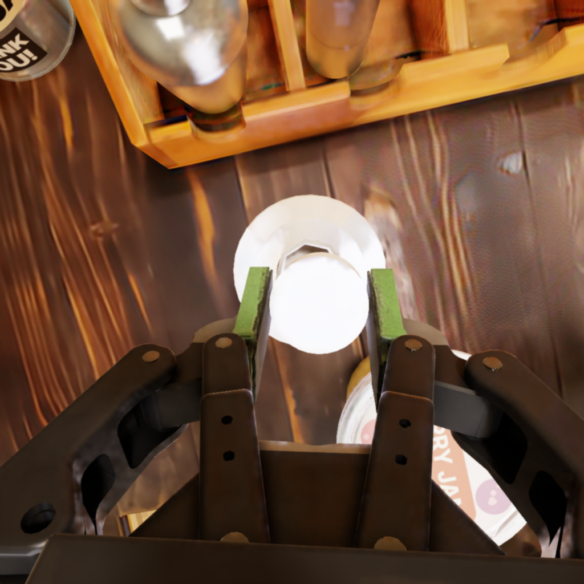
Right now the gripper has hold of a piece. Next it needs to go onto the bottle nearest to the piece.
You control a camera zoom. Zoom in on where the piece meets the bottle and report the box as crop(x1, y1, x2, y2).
crop(230, 190, 440, 400)
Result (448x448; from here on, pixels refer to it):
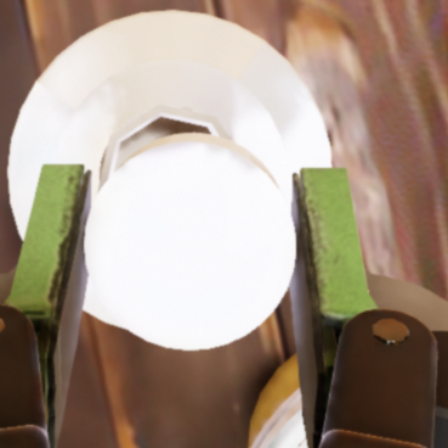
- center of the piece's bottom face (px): (192, 227)
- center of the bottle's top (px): (171, 180)
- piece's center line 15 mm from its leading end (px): (189, 243)
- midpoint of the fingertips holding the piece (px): (191, 221)
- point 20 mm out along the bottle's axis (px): (173, 182)
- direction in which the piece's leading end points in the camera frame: [0.09, -0.16, 0.98]
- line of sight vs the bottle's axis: 1°
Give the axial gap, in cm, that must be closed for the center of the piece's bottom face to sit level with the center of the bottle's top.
Hard to tell when looking along the axis: probably 0 to 1.1 cm. A side view would help.
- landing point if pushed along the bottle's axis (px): (191, 224)
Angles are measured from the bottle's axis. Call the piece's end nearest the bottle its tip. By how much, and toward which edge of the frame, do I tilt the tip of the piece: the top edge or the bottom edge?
6° toward the bottom edge
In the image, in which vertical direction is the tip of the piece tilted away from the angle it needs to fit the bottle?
Up
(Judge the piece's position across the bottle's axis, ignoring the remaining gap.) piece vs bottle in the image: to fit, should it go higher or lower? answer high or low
high
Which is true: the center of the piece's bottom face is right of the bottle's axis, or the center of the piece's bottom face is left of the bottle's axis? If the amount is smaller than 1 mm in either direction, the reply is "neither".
right
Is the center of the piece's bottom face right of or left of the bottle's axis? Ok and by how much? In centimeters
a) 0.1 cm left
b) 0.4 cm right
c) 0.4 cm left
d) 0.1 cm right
b
